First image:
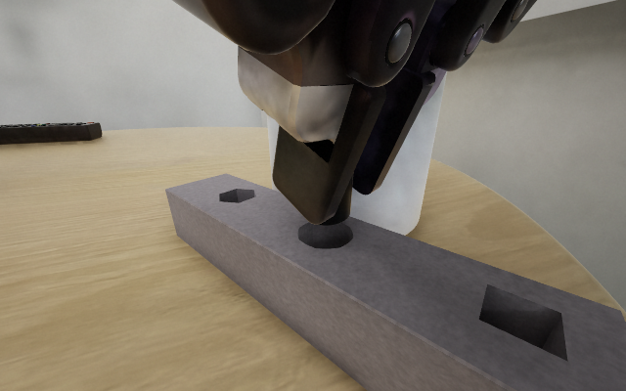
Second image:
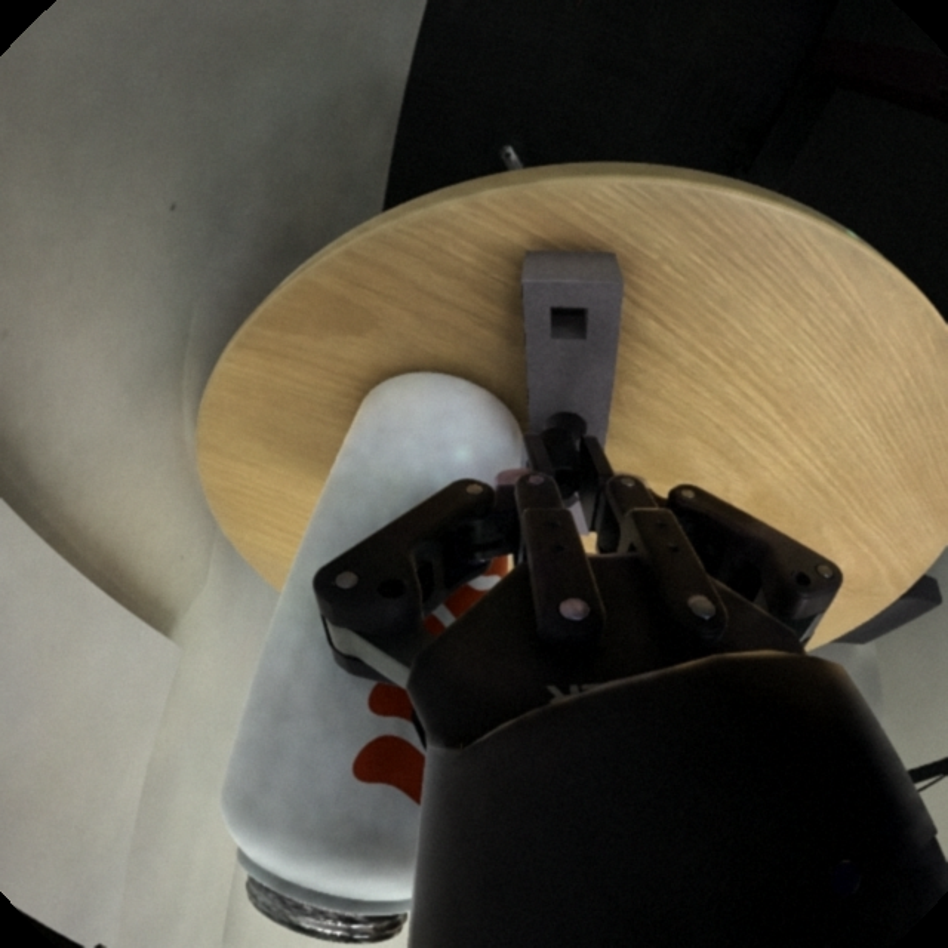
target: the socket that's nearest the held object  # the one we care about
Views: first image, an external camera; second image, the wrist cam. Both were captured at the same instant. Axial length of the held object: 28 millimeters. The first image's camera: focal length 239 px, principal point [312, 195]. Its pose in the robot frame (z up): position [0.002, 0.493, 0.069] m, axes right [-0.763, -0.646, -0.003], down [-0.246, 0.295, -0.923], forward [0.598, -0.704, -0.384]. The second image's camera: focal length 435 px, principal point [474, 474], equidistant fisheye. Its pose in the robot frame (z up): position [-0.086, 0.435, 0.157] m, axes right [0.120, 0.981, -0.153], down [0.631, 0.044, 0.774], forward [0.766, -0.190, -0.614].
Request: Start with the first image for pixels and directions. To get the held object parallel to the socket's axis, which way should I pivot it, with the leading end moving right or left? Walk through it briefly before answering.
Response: Leading end at [327, 212]
10 mm back along its center line: [325, 186]
If it were straight, that would be at [328, 185]
The difference has a component of 2.1 px left
At about 3.11 px/mm, that's 2.1 / 3.11 = 0.7 mm
Its tail end leans asin(0.7 / 10) = 4° that way, so its leading end points right
So: left

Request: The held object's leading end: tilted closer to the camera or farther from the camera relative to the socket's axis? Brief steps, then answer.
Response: Leading end at [327, 212]
10 mm back along its center line: [325, 186]
If it were straight, that would be at [328, 185]
The difference has a component of 1.1 px closer to the camera
At about 1.07 px/mm, that's 1.1 / 1.07 = 1.0 mm
Its tail end leans asin(1.0 / 10) = 6° that way, so its leading end points farther from the camera
So: farther

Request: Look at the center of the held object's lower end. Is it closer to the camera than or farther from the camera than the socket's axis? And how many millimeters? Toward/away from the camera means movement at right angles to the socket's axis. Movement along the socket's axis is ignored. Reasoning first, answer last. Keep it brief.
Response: The first image: leading end at [327, 212], socket at [325, 232]
The second image: leading end at [555, 440], socket at [565, 427]
Let g be the gap along the axis, d the offset away from the first image's camera, and s the offset to the right in the first image
s ≈ 0.6 mm
In the first image it looks 6.7 mm out along the axis: 0.85 g + 0.52 d = 6.7
In the second image it looks -4.1 mm across the axis (right is positive): -0.81 d - 0.58 s = -4.1
Solving: g = 5.0 mm, d = 4.6 mm
So: farther, 4.6 mm

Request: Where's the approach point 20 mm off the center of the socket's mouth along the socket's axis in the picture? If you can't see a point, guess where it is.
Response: [326, 174]

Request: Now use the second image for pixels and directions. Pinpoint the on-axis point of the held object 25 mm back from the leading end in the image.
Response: [561, 487]

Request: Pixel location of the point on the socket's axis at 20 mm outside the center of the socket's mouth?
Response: [564, 464]

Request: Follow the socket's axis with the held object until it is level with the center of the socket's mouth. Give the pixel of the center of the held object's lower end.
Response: [555, 431]

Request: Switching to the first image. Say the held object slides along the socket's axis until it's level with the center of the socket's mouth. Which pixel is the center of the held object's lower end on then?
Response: [327, 225]

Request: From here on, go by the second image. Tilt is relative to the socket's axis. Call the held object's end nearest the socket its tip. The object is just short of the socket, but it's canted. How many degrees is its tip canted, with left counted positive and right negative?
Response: +7°

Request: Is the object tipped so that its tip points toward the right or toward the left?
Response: Its tip points toward the left.
